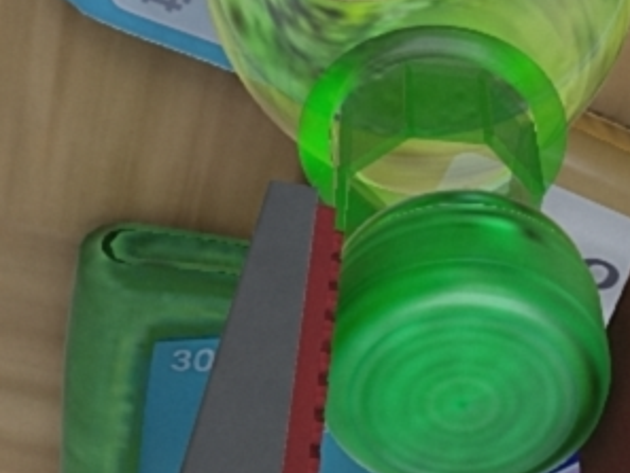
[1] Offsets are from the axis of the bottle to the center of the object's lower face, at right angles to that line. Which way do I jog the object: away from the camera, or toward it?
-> toward
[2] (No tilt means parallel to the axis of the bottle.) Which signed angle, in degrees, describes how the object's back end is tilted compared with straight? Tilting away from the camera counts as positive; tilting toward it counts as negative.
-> -4°
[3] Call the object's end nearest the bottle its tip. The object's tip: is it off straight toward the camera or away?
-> Away, by 4°.
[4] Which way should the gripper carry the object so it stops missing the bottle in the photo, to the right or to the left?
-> It should carry it to the left.
